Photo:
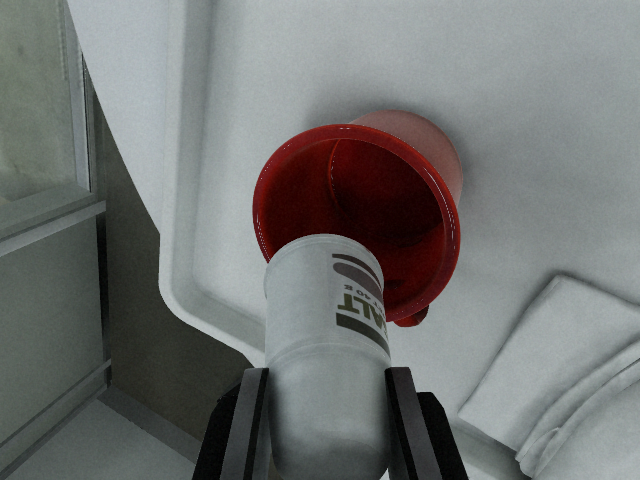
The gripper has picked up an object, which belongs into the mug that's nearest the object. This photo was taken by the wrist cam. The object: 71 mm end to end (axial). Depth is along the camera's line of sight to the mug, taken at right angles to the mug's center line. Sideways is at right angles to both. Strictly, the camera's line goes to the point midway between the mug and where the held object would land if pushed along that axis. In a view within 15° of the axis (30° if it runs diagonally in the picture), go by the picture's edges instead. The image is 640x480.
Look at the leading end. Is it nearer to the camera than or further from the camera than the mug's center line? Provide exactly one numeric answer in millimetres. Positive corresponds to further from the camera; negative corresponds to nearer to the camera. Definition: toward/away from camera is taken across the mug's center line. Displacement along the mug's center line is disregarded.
8.5

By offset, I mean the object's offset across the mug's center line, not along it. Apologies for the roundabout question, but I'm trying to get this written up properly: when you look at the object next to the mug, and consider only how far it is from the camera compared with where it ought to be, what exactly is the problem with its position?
It's too far from the camera

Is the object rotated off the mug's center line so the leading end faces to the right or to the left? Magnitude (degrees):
left, 22°
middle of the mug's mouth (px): [343, 235]
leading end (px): [323, 284]
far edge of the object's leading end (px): [296, 323]
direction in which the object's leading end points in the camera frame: [-0.01, -0.52, 0.86]
